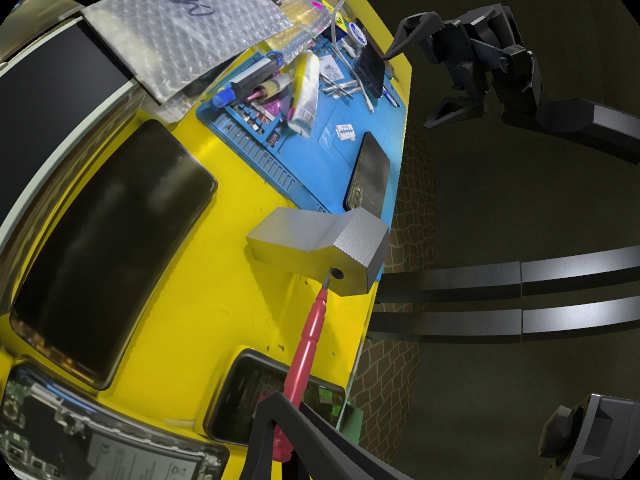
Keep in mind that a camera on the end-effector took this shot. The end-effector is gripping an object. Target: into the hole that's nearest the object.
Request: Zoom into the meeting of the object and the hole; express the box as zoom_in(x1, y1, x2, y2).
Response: zoom_in(250, 220, 350, 320)
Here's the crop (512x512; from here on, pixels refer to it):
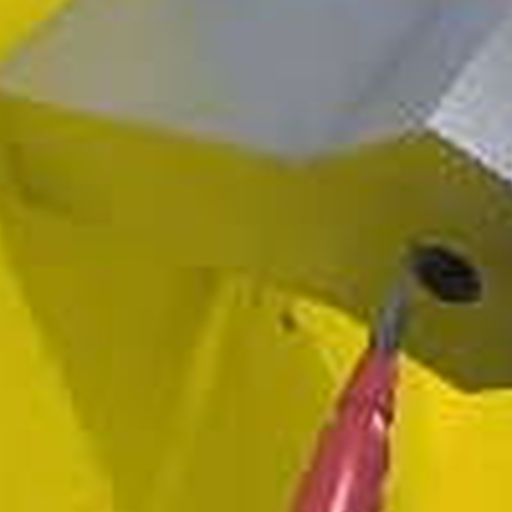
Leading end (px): [415, 236]
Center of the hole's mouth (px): [445, 275]
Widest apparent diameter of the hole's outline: 80 px
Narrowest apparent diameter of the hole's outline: 47 px
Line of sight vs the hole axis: 53.7°
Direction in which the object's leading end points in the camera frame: [0.25, -0.70, 0.67]
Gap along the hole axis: 2.6 mm
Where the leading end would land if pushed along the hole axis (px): [424, 223]
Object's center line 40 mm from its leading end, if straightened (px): [251, 471]

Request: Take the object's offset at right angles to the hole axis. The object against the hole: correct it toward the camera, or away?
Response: away

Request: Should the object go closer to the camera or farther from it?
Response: Farther

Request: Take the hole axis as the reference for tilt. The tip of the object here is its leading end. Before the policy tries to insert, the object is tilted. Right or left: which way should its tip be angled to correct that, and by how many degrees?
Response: Right, 14.5 degrees

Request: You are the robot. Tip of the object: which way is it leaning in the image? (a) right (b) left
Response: b

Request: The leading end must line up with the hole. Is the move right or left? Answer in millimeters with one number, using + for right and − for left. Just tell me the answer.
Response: 6.1
